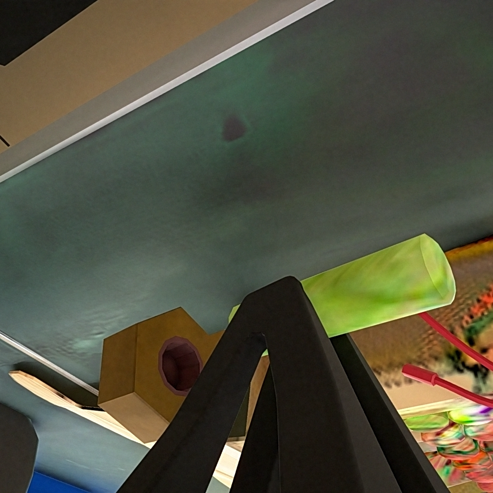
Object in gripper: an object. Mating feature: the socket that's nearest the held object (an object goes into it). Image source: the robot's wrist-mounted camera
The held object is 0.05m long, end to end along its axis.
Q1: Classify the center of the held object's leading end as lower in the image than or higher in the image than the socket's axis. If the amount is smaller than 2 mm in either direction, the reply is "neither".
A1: higher
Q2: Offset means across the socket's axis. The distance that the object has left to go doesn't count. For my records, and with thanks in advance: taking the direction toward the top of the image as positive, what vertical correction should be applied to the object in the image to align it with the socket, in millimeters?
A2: -3 mm
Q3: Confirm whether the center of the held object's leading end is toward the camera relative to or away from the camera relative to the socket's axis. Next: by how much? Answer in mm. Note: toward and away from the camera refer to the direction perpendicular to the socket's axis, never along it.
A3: 7 mm toward
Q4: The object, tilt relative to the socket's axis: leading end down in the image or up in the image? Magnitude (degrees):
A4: 2 degrees up
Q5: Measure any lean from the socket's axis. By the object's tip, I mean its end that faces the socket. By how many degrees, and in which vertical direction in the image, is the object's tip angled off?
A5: 2° up
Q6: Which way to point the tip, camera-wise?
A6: Toward the camera.
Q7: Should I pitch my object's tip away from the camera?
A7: No.
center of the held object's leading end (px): (244, 331)
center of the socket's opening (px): (181, 365)
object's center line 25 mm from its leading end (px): (328, 303)
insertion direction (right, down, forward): [-0.75, 0.39, 0.54]
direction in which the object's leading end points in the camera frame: [-0.74, 0.36, 0.57]
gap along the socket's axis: 32 mm
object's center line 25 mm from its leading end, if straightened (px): (328, 299)
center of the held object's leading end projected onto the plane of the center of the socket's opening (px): (163, 362)
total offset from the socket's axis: 7 mm
